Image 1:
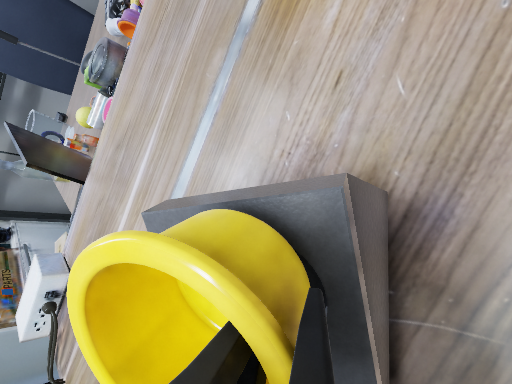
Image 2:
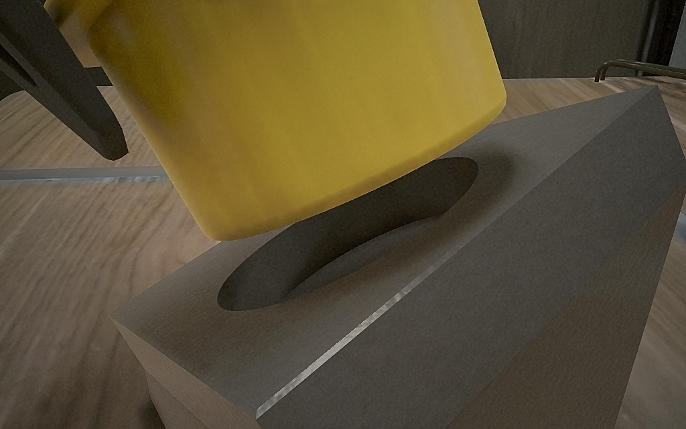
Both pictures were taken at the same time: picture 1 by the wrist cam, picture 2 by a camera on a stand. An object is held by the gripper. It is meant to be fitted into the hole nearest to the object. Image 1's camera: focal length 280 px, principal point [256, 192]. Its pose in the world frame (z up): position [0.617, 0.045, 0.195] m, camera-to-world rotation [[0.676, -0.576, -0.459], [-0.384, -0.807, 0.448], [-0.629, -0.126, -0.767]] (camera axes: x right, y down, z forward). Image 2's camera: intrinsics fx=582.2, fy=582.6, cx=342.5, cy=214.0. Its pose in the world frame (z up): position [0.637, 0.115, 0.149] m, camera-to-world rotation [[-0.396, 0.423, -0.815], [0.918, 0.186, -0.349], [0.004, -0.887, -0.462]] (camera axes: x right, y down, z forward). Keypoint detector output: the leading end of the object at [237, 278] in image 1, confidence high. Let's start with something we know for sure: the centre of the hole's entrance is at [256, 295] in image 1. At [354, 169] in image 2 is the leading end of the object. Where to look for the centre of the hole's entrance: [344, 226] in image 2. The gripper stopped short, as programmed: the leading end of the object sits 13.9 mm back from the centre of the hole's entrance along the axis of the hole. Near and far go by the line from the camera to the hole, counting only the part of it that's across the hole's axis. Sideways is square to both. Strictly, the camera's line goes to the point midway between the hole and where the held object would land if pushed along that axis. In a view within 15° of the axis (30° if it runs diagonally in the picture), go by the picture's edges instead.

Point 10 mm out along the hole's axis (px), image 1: [248, 308]
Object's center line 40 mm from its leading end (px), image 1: [179, 349]
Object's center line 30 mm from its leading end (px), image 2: [293, 34]
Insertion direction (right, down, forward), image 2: [0.46, 0.86, 0.22]
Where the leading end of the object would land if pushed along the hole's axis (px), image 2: [384, 226]
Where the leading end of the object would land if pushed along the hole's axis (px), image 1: [248, 261]
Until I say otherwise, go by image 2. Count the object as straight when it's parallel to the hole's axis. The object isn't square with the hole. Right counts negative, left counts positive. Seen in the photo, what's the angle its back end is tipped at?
-3°
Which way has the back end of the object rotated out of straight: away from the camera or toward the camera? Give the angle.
Away from the camera, 2°
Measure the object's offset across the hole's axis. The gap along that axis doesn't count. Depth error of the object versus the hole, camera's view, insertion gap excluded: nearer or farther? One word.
nearer
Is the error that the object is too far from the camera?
No
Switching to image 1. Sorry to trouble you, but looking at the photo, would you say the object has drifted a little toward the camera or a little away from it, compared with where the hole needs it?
toward
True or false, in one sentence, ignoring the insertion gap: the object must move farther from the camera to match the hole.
True, it must move farther from the camera.
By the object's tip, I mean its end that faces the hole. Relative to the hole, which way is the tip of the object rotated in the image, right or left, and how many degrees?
Right, 3 degrees
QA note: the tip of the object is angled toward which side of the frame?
Right
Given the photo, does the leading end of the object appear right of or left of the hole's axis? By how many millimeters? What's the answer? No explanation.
Left, 12 mm
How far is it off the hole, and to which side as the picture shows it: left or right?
12 mm to the left
